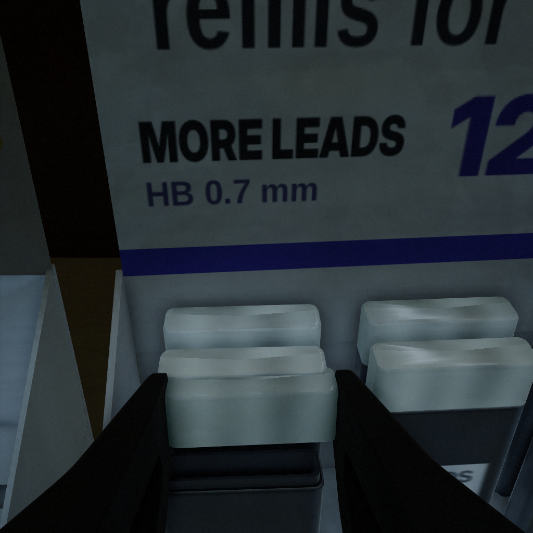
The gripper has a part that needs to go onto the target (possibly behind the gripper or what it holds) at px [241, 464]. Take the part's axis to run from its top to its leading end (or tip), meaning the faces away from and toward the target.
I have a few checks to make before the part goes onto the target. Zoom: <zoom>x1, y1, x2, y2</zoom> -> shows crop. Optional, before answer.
<zoom>130, 203, 460, 533</zoom>
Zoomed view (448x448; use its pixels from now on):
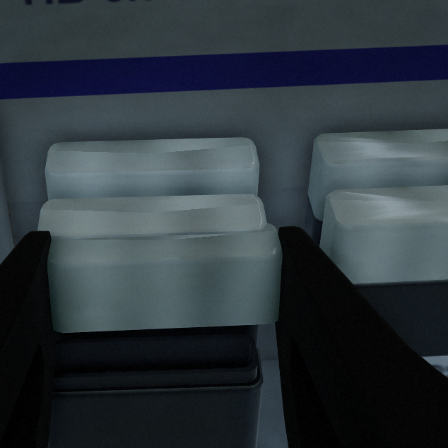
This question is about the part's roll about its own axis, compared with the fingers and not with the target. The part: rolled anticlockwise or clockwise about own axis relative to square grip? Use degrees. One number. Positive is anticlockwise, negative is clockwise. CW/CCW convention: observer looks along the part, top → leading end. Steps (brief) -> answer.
Across its leading end, its midline runs from x=52, y=314 to x=277, y=305
Square in the fingers, that would run from x=52, y=313 to x=277, y=306
So it's rolled about 1° anticlockwise
Answer: 1
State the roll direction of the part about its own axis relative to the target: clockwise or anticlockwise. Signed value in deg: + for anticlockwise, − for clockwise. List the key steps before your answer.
Across its leading end, its midline runs from x=52, y=314 to x=277, y=305
Matched to the target, that would run from x=52, y=314 to x=277, y=306
So it's rolled about 0°
Answer: 0
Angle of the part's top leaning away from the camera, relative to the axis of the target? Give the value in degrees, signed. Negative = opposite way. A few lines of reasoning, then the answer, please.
Leading end at x=165, y=310
10 mm back along its center line: x=164, y=252
If it were straight, that would be at x=165, y=259
The difference has a component of 7.9 px further from the camera
At about 5.35 px/mm, that's 7.9 / 5.35 = 1.5 mm
Its top leans asin(1.5 / 10) = 9° that way, so its leading end points nearer to the camera
Answer: 9
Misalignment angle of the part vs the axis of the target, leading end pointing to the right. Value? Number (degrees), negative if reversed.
1
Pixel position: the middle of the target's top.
x=150, y=355
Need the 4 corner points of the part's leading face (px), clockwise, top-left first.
x=55, y=295, x=273, y=286, x=282, y=325, x=49, y=335
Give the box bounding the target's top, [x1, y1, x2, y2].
[42, 333, 255, 378]
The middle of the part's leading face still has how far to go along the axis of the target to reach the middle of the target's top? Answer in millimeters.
5.6 mm
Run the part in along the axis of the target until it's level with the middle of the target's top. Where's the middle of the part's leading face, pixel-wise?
x=165, y=336
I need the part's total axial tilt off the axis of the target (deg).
9°
